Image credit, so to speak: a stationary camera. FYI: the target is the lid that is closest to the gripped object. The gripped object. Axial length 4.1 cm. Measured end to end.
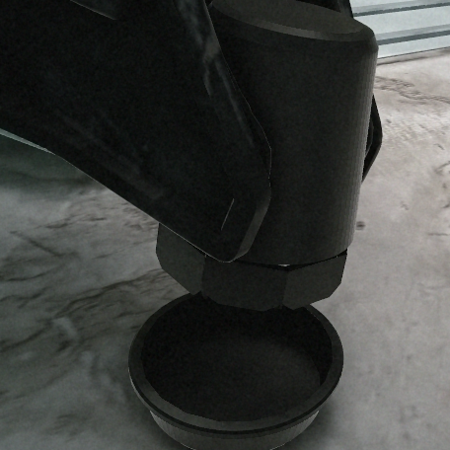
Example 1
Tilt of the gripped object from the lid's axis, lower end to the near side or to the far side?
near side
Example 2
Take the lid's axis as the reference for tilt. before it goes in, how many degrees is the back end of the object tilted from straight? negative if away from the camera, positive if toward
-7°
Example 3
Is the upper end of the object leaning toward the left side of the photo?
No
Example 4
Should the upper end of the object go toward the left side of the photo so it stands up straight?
Yes
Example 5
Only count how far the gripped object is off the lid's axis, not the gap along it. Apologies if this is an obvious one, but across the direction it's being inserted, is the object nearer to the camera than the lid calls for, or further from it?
further
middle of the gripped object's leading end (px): (252, 260)
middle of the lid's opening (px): (239, 348)
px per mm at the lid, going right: 5.9
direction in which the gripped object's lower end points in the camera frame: [-0.21, 0.91, 0.37]
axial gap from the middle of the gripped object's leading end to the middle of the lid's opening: 17.9 mm
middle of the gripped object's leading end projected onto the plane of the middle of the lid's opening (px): (247, 342)
